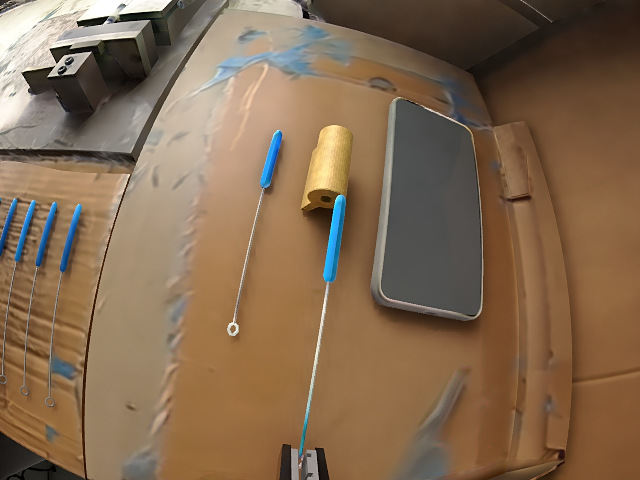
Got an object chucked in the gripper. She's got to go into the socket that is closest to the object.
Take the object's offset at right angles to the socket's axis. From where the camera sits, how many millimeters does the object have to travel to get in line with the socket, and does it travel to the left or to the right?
7.6 mm, to the left

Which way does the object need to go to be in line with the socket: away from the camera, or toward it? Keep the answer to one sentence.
It needs to go away from the camera.

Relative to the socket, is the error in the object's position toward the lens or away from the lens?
Toward the lens

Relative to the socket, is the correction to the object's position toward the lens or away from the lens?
Away from the lens

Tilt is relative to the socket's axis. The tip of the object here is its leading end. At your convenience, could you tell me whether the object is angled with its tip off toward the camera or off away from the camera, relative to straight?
Away
